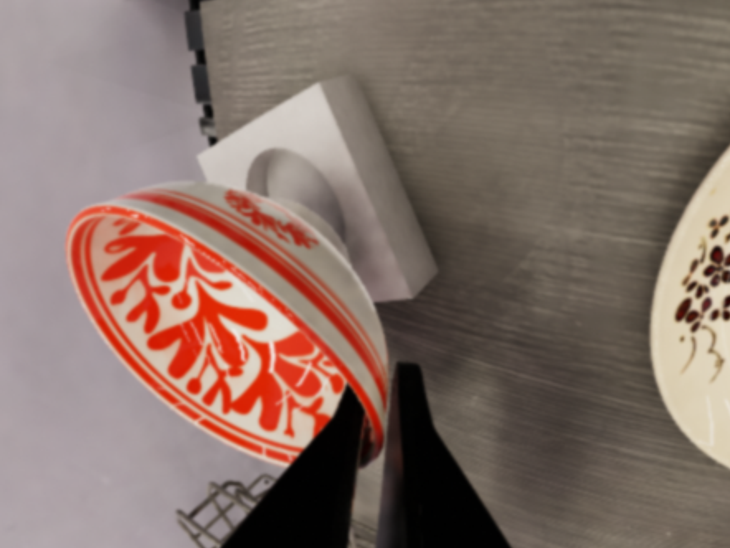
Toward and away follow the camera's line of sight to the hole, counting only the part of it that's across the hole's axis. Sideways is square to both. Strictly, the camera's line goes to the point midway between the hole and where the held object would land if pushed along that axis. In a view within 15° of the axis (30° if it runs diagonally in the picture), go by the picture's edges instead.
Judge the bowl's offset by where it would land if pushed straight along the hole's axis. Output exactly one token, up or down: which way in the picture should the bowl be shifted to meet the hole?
up
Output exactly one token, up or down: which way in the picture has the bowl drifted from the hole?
down
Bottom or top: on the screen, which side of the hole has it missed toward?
bottom
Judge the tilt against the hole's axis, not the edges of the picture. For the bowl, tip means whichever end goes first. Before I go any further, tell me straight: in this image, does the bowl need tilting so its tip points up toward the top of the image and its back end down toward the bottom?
No
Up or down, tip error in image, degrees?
Up 13.8°
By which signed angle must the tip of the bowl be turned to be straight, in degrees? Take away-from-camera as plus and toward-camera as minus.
-4.4°
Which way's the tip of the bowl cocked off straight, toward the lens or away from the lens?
Away
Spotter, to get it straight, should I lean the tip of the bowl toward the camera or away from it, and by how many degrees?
Toward the camera, 4.4°
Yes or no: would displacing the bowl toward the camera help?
No
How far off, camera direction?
2.9 mm too close to the camera.
